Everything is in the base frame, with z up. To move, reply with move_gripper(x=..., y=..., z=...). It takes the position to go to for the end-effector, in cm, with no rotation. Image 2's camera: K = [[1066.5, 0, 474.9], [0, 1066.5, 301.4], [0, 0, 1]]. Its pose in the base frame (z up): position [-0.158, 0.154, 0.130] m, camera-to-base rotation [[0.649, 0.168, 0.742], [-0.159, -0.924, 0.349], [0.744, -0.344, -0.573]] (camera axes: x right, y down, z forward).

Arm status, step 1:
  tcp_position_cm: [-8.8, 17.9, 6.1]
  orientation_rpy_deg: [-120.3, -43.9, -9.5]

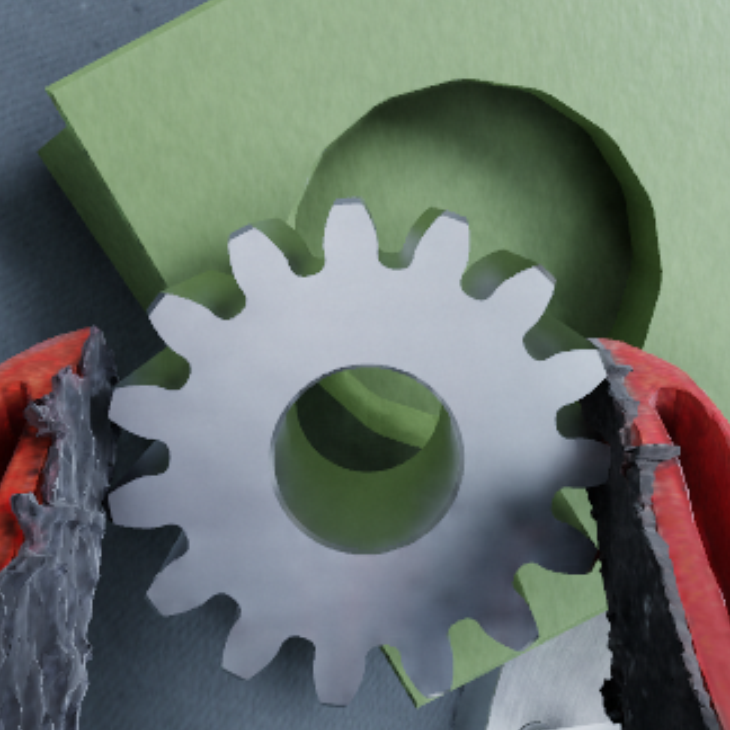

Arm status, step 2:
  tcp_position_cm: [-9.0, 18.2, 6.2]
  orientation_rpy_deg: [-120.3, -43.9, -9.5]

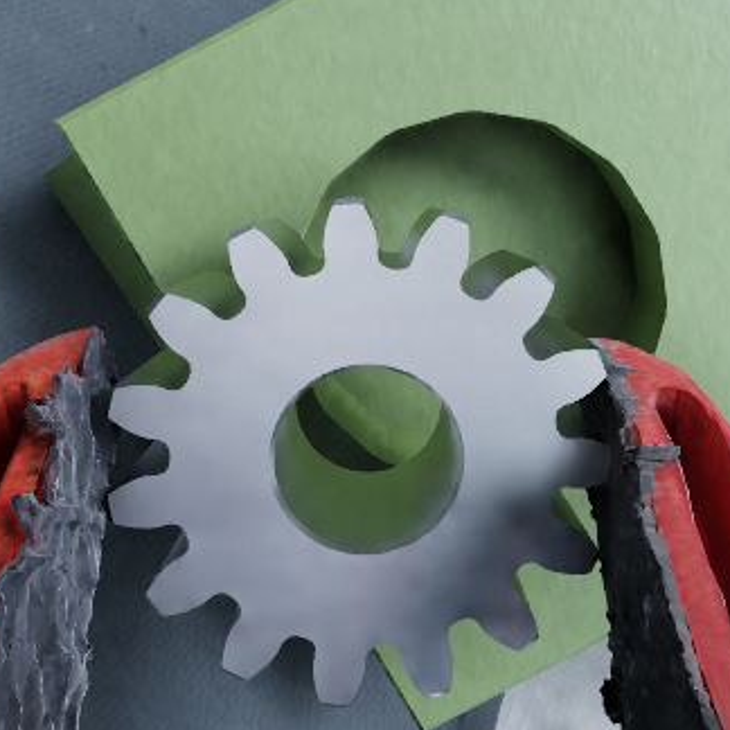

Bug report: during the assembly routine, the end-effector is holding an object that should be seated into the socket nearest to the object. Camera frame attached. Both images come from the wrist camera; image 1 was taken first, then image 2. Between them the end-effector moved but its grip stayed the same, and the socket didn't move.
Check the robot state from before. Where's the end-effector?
[-9.0, 18.2, 6.2]
